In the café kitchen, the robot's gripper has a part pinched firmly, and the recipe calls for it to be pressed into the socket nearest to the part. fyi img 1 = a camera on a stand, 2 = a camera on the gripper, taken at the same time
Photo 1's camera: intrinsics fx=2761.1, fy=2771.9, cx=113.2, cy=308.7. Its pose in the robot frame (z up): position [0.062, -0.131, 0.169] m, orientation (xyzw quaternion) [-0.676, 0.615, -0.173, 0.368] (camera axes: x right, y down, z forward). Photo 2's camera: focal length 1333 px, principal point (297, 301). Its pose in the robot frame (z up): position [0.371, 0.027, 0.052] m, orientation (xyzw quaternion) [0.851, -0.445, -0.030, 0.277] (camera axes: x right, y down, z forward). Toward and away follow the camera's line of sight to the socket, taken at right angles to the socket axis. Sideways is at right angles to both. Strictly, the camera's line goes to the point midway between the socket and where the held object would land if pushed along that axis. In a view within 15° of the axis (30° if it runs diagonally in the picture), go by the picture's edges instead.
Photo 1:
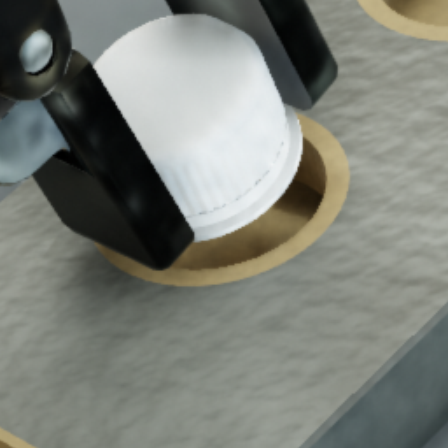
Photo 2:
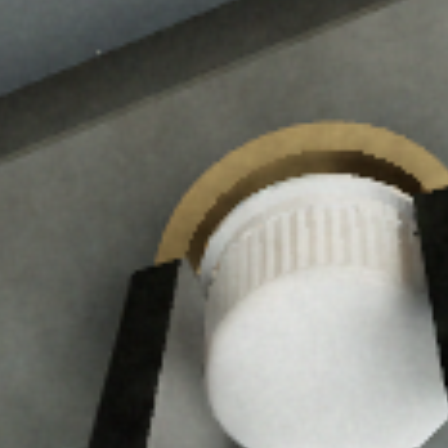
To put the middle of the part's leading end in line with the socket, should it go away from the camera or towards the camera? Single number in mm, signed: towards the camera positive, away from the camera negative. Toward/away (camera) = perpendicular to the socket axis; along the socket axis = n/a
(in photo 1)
1.4
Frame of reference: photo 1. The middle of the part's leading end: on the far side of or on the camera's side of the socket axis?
far side
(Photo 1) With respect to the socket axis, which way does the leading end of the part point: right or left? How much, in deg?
7 degrees right
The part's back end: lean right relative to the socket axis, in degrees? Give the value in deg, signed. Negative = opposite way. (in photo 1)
-7
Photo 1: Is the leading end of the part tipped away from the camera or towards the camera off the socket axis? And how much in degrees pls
8 degrees away
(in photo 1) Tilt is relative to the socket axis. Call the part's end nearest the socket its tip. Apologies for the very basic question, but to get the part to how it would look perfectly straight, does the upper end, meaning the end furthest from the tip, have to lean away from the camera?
Yes
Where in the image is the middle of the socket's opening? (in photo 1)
(217, 192)
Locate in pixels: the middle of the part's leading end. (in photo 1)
(205, 162)
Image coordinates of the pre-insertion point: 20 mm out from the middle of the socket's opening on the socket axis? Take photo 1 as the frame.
(187, 78)
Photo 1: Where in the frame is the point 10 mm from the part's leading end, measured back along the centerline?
(182, 115)
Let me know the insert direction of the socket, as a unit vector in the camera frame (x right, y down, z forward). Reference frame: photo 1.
[0.22, 0.71, 0.67]
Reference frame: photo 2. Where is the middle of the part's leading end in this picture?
(327, 283)
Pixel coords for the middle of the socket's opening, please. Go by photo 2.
(318, 275)
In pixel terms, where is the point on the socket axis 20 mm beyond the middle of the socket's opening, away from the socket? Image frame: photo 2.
(361, 374)
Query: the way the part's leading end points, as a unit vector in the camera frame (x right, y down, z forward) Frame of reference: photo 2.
[-0.03, -0.59, 0.81]
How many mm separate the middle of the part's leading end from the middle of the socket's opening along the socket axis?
4.5 mm
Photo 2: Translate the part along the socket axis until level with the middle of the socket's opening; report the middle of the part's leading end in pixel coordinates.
(318, 263)
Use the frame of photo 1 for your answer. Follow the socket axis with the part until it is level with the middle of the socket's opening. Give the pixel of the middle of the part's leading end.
(211, 187)
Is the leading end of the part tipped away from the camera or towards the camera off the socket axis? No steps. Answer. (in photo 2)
towards
